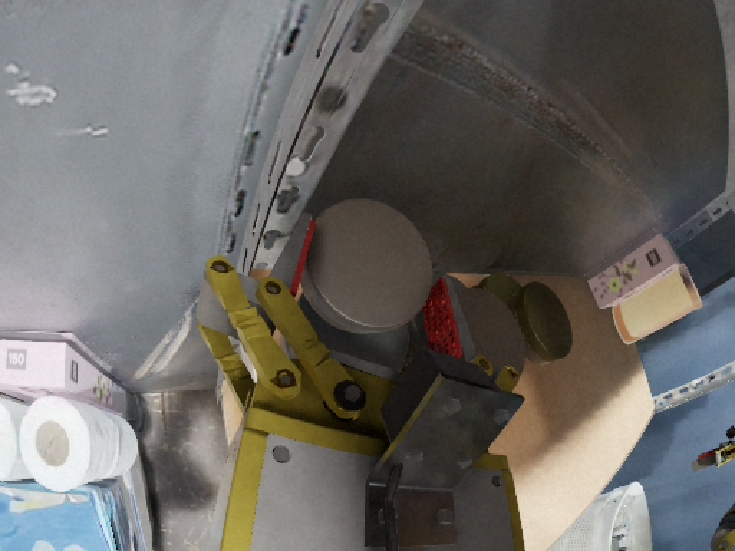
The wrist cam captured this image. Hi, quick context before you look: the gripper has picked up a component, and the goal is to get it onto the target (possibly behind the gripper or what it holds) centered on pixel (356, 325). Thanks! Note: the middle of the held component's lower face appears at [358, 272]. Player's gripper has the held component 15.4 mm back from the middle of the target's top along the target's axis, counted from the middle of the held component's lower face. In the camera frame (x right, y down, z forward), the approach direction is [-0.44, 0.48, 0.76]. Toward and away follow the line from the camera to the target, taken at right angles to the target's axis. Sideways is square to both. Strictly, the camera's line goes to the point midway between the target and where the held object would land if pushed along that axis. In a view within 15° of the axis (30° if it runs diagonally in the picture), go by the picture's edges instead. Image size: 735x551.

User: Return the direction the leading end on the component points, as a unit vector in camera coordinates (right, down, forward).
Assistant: [-0.41, 0.30, 0.86]

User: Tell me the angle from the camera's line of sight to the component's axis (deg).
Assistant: 29°

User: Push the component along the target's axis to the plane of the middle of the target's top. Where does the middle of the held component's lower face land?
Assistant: [348, 284]

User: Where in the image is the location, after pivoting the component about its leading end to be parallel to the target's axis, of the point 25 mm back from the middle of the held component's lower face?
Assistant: [376, 251]

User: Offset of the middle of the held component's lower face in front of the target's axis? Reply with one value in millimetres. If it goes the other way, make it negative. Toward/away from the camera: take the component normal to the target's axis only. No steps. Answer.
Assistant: -18.2

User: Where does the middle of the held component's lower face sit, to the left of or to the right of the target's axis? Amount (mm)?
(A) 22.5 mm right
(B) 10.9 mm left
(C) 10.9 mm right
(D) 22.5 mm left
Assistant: D

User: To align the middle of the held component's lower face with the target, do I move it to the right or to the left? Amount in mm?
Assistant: right, 22.5 mm

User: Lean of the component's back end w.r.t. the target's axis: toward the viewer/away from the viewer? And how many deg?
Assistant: toward, 10°

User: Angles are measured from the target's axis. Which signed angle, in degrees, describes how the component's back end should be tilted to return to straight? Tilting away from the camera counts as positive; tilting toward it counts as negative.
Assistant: +10°
